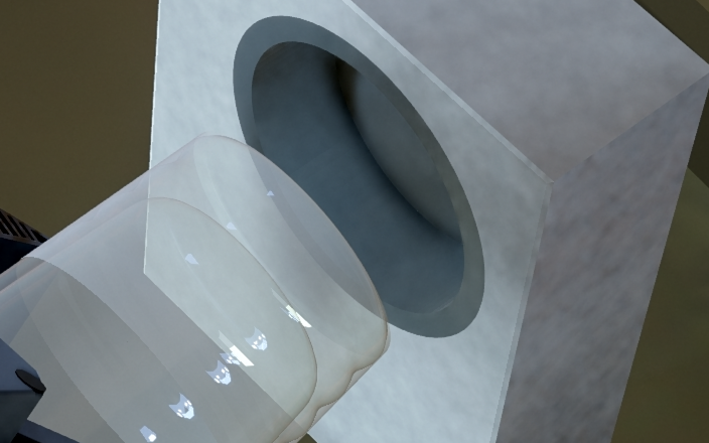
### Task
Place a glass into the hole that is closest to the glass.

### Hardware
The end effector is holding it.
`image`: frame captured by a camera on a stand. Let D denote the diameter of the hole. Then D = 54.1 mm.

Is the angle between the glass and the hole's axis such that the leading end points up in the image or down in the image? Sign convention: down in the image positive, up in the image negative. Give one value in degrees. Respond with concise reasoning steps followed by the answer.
Leading end at (295, 241)
50 mm back along its center line: (77, 426)
If it were straight, that would be at (69, 395)
The difference has a component of 30.3 px down in the image
At about 6.03 px/mm, that's 30.3 / 6.03 = 5.0 mm
Its back end leans asin(5.0 / 50) = 6° that way, so its leading end points up in the image
Final answer: -6
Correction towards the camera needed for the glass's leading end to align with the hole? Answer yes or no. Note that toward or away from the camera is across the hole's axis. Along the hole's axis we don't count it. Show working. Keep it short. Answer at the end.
Leading end at (295, 241), hole at (355, 179)
Gap along the axis ≈ 14.7 mm
Pushed straight in, it lands at (358, 198)
Its miss has a component of 8.6 px away from the camera
Scale that way ≈ 2.66 px/mm
Offset = 8.6 / 2.66 = 3.2 mm
Final answer: Yes
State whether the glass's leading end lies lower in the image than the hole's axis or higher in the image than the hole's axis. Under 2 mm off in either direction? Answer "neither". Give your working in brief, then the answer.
Leading end at (295, 241), hole at (355, 179)
Gap along the axis ≈ 14.7 mm
Pushed straight in, it lands at (358, 198)
Its miss has a component of 17.5 px down in the image
Scale that way ≈ 5.78 px/mm
Offset = 17.5 / 5.78 = 3.0 mm
Final answer: Lower
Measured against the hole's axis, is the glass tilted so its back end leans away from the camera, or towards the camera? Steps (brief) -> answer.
If it were straight, the glass would be seen about 64° from end-on
It's seen about 72° from end-on
Its back end leans 72 - 64 = 8° away from the camera, so its leading end points towards the camera
Final answer: Away
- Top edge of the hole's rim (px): (267, 49)
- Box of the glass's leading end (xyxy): [198, 127, 395, 352]
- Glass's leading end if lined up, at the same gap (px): (292, 222)
